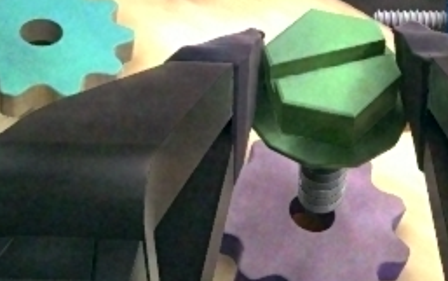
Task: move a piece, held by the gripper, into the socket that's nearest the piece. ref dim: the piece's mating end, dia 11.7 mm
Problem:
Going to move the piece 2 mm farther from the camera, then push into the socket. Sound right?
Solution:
No. That move goes the wrong way. Swing the piece's top 7.8° right and 15.2° farther from the camera, pivoting on its leading end. Move the piece 2 mm closer to the camera. Then push it straight in.
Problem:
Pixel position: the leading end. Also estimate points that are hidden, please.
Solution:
[318, 195]
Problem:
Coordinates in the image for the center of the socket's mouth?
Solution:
[312, 212]
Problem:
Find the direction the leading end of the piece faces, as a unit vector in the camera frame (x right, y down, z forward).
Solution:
[0.01, 0.60, 0.80]
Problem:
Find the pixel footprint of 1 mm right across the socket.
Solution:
3.9
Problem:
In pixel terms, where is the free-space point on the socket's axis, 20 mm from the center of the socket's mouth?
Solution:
[332, 161]
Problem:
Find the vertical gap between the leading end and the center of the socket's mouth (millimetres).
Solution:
4 mm
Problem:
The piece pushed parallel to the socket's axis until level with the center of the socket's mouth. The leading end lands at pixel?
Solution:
[315, 205]
